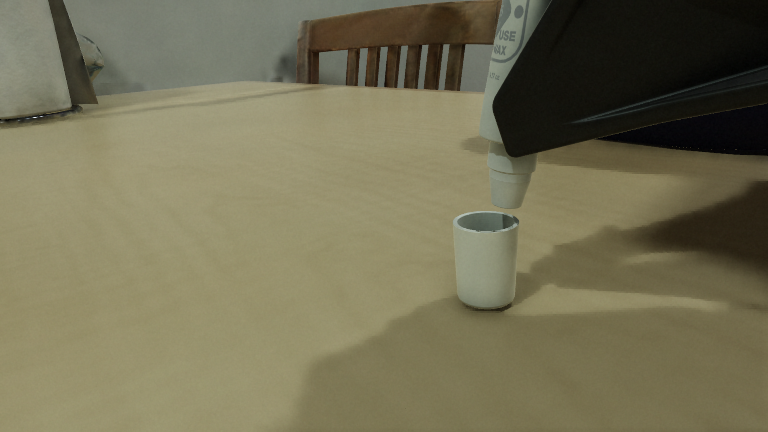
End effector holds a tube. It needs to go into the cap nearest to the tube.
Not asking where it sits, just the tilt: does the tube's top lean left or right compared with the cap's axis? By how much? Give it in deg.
right, 6.4 degrees
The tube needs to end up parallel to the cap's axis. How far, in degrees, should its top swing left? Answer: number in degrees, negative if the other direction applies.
+6.4
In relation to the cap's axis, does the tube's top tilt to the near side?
yes
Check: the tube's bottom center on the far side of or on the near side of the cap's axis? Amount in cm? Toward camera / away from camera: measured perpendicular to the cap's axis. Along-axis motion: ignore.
0.00 cm
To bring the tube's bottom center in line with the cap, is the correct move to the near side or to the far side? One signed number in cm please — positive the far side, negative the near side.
0.00
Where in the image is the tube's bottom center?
[506, 205]
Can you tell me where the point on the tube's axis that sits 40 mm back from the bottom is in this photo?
[530, 17]
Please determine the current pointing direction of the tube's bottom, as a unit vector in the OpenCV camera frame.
[-0.04, 0.93, 0.36]
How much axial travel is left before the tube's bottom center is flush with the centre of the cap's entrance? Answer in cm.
0.38 cm
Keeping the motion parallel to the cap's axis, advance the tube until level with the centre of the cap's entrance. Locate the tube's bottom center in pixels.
[506, 221]
